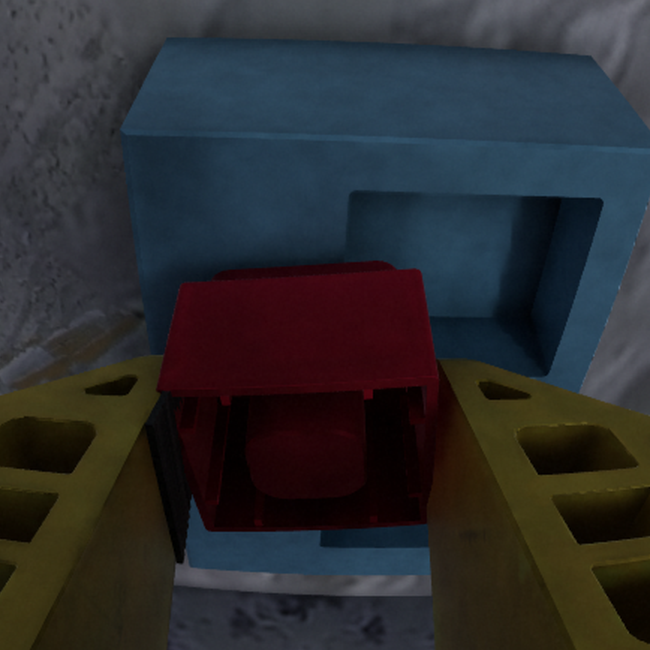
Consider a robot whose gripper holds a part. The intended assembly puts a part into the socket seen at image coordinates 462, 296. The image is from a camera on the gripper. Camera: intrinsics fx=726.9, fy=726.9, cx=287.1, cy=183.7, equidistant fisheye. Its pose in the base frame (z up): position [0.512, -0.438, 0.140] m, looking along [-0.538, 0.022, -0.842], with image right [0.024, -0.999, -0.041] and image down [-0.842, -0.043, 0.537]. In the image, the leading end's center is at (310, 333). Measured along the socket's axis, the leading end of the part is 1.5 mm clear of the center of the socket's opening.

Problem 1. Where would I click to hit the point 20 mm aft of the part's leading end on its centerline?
(307, 440)
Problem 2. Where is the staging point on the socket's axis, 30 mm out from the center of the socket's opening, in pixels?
(496, 463)
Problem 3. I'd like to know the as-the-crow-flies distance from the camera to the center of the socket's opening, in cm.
10.7 cm
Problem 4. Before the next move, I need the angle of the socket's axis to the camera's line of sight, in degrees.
43 degrees
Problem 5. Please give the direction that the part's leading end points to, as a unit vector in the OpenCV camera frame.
[0.04, -0.54, 0.84]
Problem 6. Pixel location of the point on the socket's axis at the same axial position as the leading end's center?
(463, 302)
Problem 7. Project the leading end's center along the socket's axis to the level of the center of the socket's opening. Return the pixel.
(310, 326)
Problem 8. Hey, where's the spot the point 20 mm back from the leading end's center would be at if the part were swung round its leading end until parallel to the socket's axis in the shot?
(307, 440)
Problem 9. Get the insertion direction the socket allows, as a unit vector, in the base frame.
[0.00, 0.00, -1.00]
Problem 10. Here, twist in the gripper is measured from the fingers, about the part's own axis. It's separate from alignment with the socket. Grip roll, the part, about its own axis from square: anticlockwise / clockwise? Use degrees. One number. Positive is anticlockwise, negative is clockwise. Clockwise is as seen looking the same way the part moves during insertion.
6
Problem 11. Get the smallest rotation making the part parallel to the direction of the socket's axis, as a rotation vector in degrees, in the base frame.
[0, 0, 0]
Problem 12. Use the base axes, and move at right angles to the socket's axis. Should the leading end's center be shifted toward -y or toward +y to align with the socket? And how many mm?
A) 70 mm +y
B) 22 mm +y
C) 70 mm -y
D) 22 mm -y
D
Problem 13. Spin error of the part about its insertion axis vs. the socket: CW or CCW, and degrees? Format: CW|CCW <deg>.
CCW 7
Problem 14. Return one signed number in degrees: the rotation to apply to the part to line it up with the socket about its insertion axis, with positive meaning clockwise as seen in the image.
7
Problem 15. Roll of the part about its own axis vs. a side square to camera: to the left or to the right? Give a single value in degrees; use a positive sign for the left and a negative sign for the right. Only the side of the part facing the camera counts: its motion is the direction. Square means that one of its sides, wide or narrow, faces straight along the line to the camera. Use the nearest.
6
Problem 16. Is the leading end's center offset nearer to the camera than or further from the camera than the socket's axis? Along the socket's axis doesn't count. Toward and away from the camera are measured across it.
further
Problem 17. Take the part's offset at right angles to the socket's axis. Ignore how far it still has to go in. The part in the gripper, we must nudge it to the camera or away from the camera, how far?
To the camera, 3 mm.
